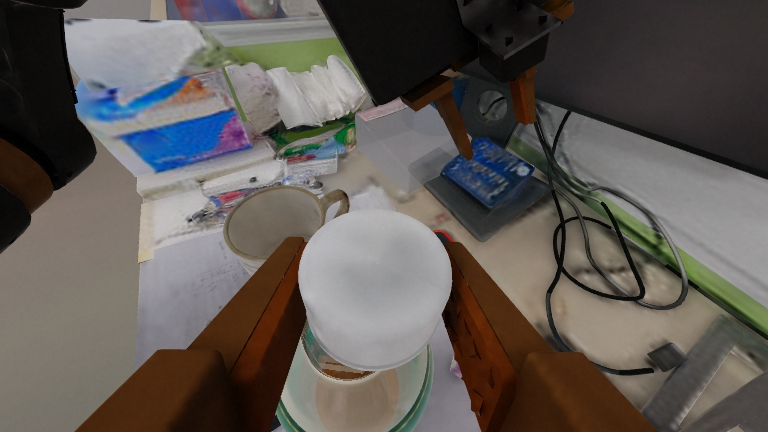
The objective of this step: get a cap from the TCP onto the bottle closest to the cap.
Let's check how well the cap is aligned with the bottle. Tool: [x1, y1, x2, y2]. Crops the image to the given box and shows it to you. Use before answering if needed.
[230, 150, 480, 400]
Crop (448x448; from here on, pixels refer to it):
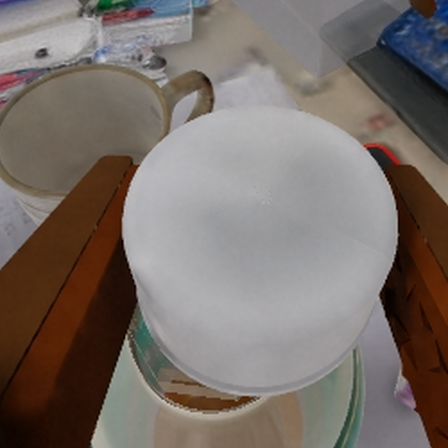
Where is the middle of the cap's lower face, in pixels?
[258, 264]
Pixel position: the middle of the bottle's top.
[215, 287]
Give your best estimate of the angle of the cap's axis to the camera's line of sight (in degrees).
26
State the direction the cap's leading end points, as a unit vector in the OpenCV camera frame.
[-0.06, 0.69, 0.72]
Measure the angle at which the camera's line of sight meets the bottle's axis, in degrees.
20
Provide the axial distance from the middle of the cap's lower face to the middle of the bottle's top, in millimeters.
4
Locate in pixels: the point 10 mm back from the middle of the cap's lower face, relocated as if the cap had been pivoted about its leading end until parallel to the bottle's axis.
[261, 230]
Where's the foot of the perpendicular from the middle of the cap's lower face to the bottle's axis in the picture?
[213, 275]
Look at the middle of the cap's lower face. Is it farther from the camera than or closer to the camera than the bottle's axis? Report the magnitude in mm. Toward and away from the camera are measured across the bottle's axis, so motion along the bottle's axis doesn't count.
1 mm farther
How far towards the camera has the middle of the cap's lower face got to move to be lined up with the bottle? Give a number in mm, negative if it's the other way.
+1
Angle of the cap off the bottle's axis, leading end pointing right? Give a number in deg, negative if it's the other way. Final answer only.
0
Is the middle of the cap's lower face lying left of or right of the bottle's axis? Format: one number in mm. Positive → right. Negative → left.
+6
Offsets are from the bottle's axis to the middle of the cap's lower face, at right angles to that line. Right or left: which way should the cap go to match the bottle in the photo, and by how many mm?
Left, 6 mm
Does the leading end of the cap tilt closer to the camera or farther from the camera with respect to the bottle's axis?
closer
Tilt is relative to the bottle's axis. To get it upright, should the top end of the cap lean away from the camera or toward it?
toward
